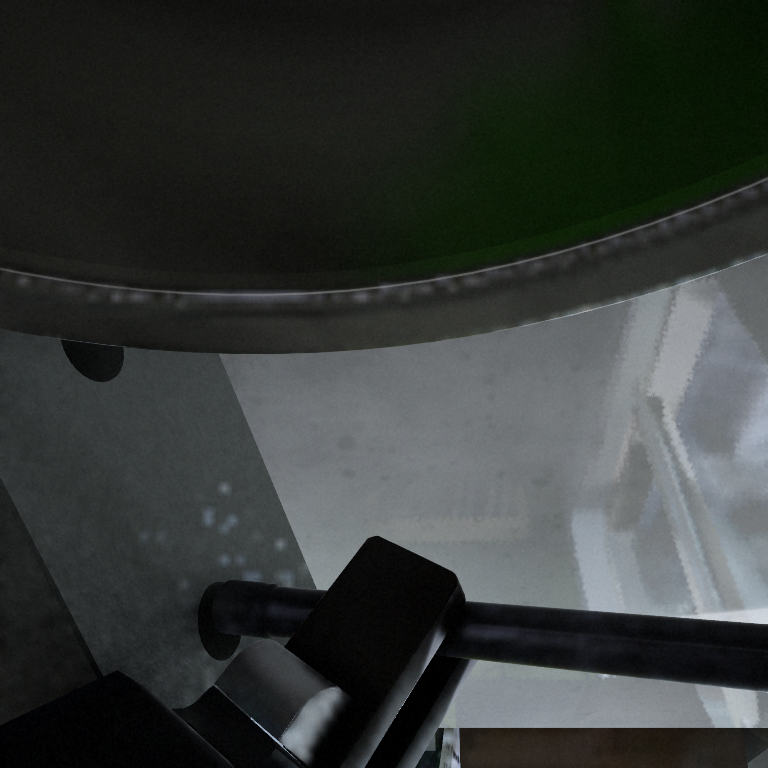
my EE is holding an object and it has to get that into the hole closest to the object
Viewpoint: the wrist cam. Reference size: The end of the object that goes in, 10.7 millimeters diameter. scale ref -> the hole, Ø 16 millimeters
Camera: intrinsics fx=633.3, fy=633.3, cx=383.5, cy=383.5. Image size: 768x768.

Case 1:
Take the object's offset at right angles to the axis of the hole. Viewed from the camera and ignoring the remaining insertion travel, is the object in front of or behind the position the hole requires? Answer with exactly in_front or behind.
in_front
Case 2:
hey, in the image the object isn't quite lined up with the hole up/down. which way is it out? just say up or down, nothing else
up
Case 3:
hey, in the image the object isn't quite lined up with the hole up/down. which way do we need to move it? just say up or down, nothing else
down
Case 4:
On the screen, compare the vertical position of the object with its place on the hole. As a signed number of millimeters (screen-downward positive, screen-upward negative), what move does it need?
+2.6 mm
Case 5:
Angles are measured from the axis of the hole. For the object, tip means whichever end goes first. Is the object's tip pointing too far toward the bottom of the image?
No
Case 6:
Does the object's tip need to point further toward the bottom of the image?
Yes
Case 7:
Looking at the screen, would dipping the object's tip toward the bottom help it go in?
Yes
